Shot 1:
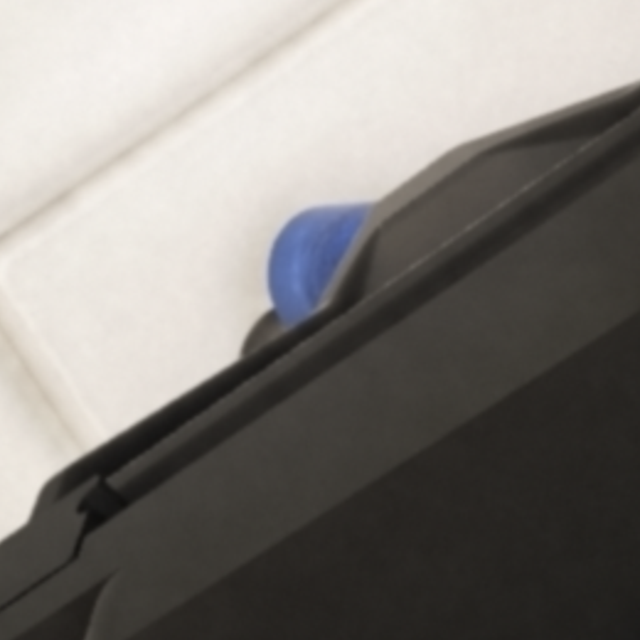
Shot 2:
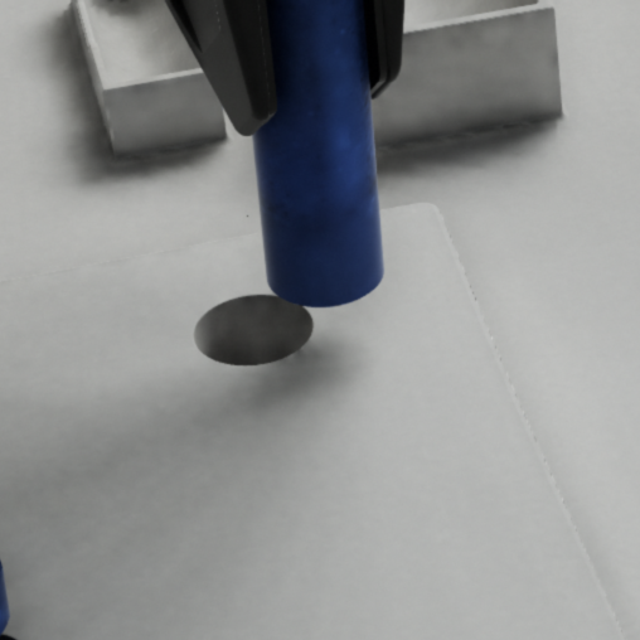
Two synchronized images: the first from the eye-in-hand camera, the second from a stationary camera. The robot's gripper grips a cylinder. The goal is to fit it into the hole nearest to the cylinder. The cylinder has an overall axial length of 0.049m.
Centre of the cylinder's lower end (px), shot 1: (326, 276)
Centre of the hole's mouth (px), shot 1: (303, 369)
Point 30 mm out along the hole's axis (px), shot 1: (428, 390)
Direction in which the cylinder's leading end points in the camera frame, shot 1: [-0.42, 0.01, 0.91]
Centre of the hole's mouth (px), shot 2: (253, 329)
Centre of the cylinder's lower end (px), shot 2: (325, 277)
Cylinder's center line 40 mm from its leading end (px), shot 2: (302, 19)
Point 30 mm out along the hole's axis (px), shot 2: (228, 144)
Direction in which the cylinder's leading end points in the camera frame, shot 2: [0.08, 0.80, 0.60]
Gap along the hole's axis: 9.6 mm
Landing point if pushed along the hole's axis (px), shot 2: (332, 334)
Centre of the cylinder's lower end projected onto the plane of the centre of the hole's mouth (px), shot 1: (290, 274)

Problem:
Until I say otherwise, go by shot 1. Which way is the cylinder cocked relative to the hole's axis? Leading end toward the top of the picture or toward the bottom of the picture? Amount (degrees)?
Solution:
Down, 1.3°

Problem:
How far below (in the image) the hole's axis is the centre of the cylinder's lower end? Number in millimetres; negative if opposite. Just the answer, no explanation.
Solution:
-11.0

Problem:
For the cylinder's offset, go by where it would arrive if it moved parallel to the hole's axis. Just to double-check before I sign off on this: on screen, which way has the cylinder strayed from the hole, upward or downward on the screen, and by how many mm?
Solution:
Upward, 11.0 mm

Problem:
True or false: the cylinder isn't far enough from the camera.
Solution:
True

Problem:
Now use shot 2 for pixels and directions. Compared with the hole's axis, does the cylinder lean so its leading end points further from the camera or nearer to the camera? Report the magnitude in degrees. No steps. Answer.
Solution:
Further, 0.4°
